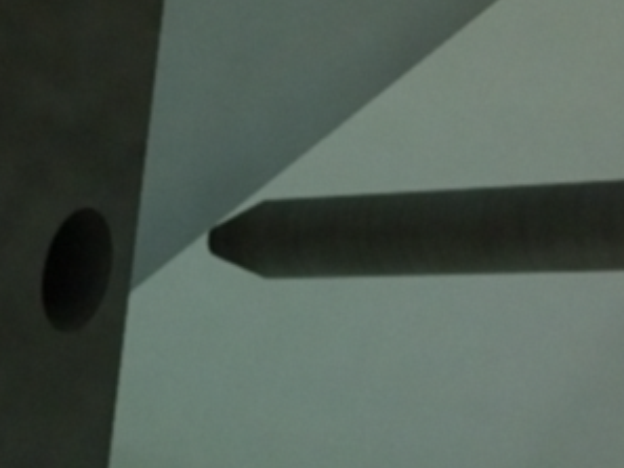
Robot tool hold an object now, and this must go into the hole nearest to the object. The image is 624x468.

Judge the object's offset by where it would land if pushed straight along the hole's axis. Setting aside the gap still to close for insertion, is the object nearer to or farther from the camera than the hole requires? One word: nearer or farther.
nearer
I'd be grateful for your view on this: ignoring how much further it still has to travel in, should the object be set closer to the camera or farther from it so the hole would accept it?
farther
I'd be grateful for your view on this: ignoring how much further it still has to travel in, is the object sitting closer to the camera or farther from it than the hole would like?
closer
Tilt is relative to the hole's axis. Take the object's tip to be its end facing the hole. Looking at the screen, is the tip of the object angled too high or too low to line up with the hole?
Too low
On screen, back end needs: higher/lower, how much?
Lower, 12°
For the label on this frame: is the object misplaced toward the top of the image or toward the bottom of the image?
Top
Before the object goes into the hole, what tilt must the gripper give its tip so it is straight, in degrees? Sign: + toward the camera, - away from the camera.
+6°
